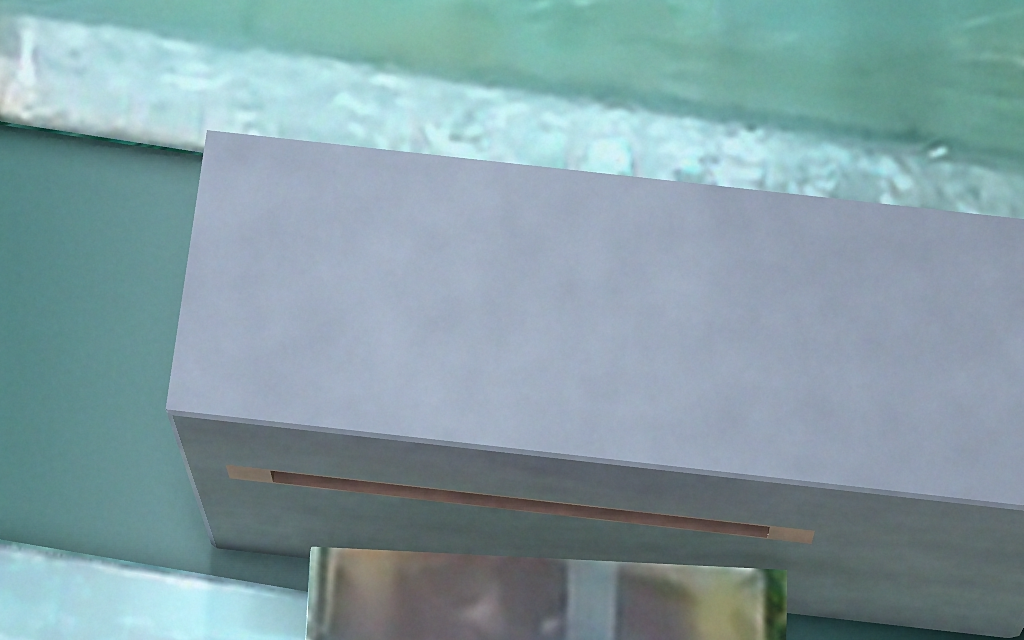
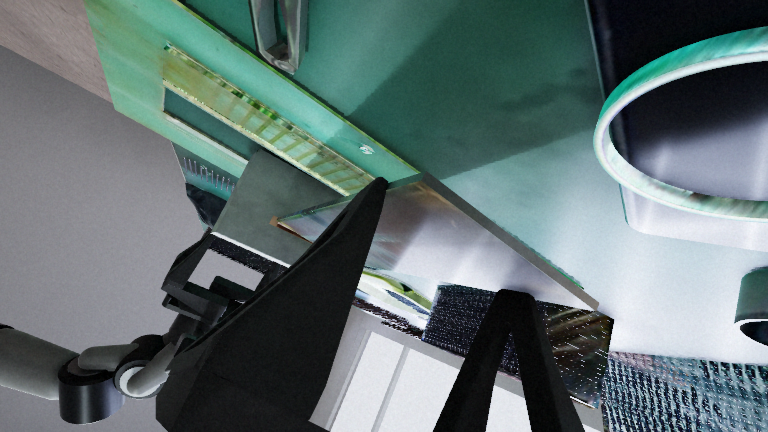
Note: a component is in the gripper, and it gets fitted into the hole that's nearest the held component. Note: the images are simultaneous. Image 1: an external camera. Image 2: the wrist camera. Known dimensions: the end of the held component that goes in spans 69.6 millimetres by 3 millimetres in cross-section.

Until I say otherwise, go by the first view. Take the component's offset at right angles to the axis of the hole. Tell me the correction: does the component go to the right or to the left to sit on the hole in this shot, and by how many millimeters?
To the left, 5.3 millimeters
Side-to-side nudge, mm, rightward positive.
-5.3 mm
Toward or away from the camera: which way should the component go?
Away from the camera
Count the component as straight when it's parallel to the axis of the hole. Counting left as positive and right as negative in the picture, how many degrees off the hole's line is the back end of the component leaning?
-4°
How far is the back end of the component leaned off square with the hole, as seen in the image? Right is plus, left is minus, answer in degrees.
4°
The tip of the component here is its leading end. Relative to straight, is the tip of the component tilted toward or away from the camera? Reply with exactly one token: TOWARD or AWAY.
AWAY
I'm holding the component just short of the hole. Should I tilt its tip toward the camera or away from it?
Toward the camera.
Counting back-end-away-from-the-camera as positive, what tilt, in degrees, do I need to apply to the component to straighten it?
3 degrees
